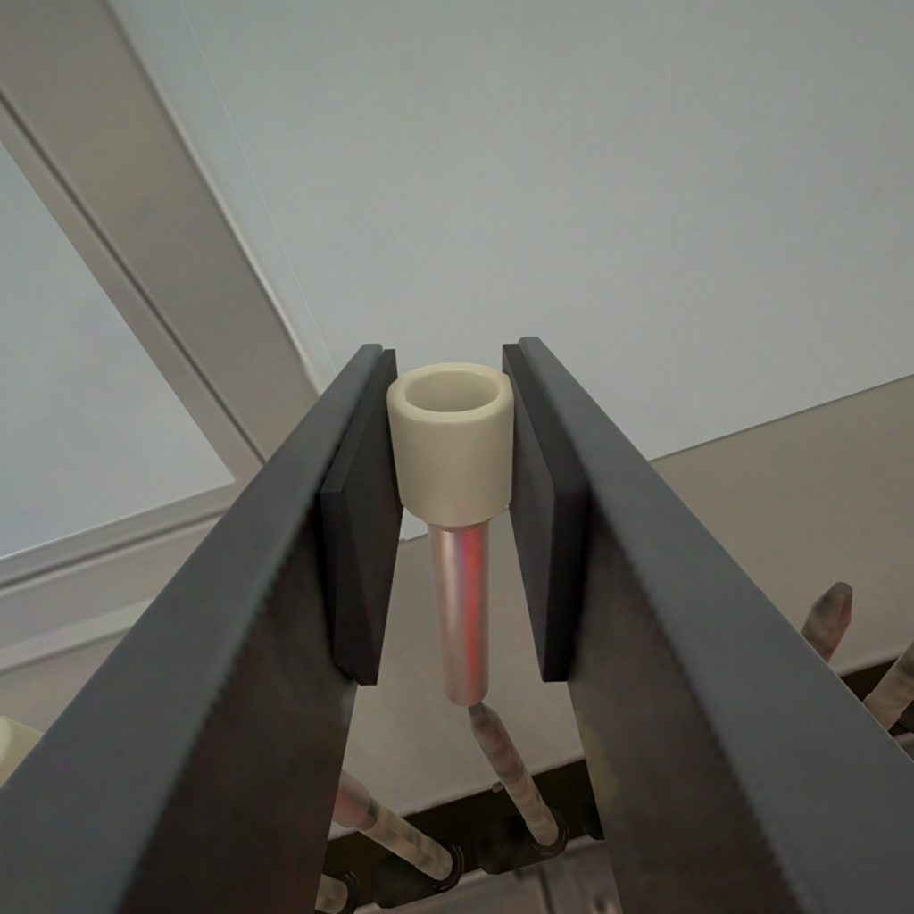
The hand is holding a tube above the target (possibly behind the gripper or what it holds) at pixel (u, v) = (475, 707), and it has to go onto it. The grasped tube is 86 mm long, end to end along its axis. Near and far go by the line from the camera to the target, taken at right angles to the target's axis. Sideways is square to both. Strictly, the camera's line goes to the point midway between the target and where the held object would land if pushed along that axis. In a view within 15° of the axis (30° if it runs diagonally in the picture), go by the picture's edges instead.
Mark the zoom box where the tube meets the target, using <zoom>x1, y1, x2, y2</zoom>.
<zoom>380, 600, 510, 730</zoom>
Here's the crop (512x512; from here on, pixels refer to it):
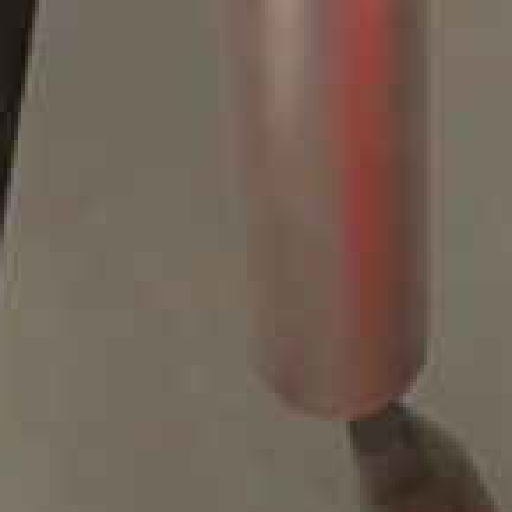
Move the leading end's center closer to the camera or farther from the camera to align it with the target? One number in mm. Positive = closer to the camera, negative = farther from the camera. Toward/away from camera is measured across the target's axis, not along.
4
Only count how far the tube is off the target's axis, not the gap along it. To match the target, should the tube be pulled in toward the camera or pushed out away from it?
Pulled in
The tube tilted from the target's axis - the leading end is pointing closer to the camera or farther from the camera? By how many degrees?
0°
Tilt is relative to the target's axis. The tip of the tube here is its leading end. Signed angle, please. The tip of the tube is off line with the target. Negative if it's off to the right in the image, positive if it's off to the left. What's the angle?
14°
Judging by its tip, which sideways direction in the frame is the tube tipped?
Left
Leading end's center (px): (339, 331)
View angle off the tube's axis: 30°
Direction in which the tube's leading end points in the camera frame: [0.04, 0.83, 0.56]
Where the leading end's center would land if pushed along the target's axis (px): (358, 365)
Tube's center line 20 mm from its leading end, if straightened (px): (260, 191)
